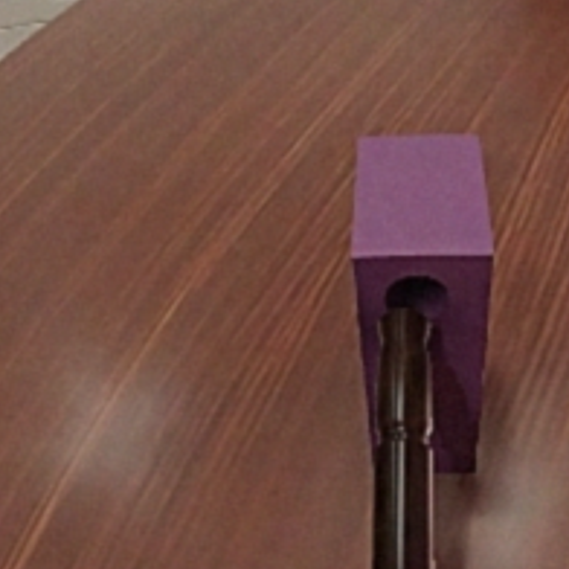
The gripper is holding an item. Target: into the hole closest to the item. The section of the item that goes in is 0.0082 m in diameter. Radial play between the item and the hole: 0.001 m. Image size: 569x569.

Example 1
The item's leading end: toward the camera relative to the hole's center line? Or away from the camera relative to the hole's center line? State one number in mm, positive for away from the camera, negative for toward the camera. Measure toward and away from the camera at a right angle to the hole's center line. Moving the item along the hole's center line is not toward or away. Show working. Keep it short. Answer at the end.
Leading end at (404, 319), hole at (416, 298)
Gap along the axis ≈ 1.6 mm
Pushed straight in, it lands at (403, 312)
Its miss has a component of 13.3 px away from the camera
Scale that way ≈ 4.49 px/mm
Offset = 13.3 / 4.49 = 3.0 mm
So: +3.0
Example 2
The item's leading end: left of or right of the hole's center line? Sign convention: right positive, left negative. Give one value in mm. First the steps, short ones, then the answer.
Leading end at (404, 319), hole at (416, 298)
Gap along the axis ≈ 1.6 mm
Pushed straight in, it lands at (403, 312)
Its miss has a component of 13.2 px left
Scale that way ≈ 6.43 px/mm
Offset = 13.2 / 6.43 = 2.1 mm
So: -2.1
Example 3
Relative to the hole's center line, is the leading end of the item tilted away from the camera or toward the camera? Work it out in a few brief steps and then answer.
If it were straight, the item would be seen about 43° from end-on
It's seen about 57° from end-on
Its back end leans 57 - 43 = 14° away from the camera, so its leading end points toward the camera
So: toward
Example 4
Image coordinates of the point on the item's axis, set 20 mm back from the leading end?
(403, 428)
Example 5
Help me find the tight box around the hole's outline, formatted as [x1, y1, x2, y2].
[384, 275, 449, 321]
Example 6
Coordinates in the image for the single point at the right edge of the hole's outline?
(449, 298)
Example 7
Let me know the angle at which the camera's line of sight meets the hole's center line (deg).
42
